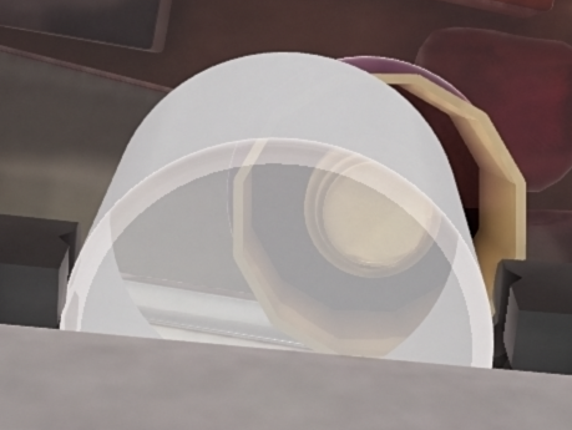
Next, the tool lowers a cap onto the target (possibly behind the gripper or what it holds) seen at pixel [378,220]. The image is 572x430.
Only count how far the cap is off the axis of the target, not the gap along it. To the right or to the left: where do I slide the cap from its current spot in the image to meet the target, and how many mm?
To the right, 13.5 mm
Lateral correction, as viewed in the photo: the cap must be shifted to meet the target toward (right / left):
Right
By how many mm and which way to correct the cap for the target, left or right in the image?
13.5 mm right
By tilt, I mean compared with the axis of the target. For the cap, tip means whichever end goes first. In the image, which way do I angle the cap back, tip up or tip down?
Tip down
